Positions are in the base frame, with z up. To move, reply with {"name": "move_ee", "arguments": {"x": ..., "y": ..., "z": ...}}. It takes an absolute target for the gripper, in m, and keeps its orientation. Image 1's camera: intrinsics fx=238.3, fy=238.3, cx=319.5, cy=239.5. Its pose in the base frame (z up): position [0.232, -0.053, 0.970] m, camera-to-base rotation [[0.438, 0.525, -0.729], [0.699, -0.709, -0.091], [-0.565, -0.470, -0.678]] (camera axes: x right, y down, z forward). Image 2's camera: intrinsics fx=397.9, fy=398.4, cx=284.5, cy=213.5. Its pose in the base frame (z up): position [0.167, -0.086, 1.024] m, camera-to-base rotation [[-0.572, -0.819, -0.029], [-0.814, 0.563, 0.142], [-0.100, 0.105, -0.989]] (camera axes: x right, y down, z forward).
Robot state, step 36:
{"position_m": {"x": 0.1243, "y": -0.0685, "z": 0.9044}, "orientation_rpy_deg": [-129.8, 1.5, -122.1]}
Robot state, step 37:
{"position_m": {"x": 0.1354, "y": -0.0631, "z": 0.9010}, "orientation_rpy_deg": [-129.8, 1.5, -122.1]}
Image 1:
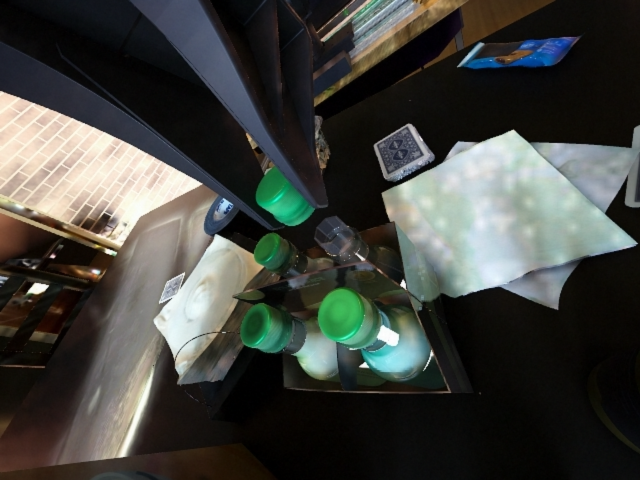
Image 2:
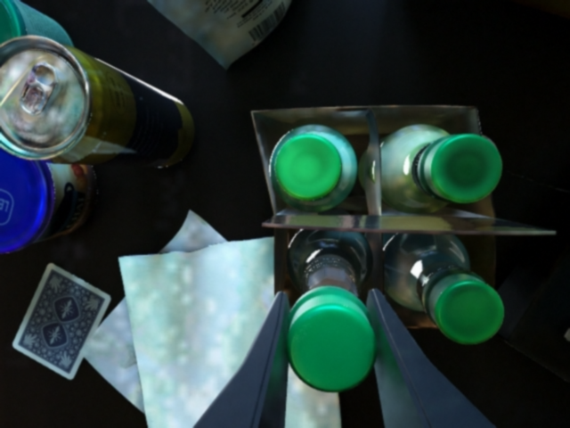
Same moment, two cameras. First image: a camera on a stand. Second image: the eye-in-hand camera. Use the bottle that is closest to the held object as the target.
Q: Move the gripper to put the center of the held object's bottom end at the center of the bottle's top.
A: {"name": "move_ee", "arguments": {"x": 0.1336, "y": -0.0632, "z": 0.8725}}
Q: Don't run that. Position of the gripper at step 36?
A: {"x": 0.1243, "y": -0.0685, "z": 0.9044}
